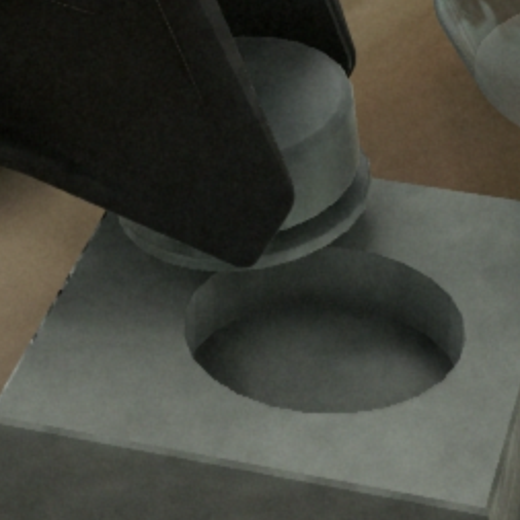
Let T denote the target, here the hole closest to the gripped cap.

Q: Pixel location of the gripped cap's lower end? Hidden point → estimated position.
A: (244, 194)
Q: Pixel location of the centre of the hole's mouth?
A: (323, 326)
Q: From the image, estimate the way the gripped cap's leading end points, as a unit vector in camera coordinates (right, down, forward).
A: [0.14, 0.81, 0.56]
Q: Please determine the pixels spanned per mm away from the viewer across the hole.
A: 5.5
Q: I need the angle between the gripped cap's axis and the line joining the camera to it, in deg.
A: 53 degrees
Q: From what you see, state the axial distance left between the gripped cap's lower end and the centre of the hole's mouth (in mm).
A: 3 mm
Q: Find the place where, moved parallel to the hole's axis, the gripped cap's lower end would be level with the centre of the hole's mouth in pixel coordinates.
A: (244, 211)
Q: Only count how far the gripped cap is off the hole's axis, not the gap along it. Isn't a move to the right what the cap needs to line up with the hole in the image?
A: Yes
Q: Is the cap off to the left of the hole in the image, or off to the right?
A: It's off to the left.
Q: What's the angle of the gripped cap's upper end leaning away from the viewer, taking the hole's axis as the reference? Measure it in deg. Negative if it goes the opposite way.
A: -3
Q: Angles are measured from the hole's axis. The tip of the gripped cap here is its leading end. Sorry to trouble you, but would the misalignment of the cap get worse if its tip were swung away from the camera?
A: Yes
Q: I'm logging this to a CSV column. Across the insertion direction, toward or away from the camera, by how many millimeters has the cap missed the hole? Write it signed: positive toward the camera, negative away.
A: -22
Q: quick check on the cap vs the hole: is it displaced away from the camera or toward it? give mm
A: away from the camera, 22 mm
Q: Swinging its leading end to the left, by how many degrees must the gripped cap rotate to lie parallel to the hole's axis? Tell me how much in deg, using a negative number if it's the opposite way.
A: 8
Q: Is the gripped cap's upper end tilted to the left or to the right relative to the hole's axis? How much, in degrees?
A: left, 8 degrees
